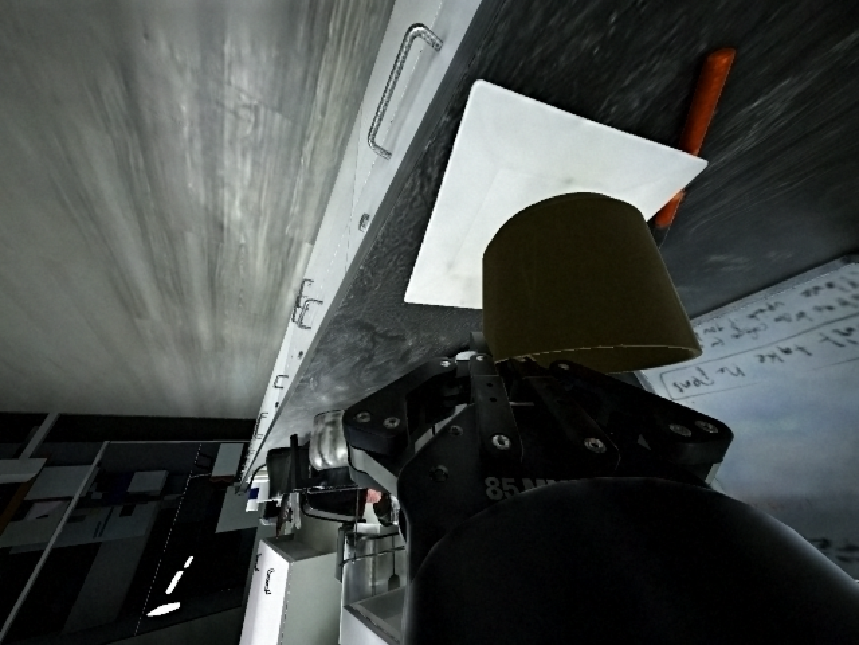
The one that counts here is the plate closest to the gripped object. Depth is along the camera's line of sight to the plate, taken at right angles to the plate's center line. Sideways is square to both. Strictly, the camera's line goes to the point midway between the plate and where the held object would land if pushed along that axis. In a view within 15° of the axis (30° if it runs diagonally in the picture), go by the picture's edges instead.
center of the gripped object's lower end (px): [551, 236]
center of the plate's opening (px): [528, 243]
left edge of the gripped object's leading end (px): [496, 255]
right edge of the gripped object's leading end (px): [620, 211]
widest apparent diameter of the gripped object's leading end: 133 px
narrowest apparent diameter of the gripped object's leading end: 66 px
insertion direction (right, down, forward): [-0.10, -0.84, 0.54]
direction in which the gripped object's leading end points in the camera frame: [0.00, -0.95, 0.32]
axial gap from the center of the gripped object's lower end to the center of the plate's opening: 28.1 mm
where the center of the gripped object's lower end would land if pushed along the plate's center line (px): [537, 212]
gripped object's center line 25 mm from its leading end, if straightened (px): [564, 260]
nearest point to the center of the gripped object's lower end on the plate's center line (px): [539, 266]

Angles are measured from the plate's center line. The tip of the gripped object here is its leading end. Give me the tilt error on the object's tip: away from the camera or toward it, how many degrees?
Toward the camera, 8°

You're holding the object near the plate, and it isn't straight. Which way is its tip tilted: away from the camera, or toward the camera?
toward

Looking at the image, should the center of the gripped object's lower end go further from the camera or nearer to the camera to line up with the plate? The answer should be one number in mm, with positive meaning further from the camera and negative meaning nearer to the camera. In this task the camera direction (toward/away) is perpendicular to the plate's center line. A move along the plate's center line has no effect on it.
25.8
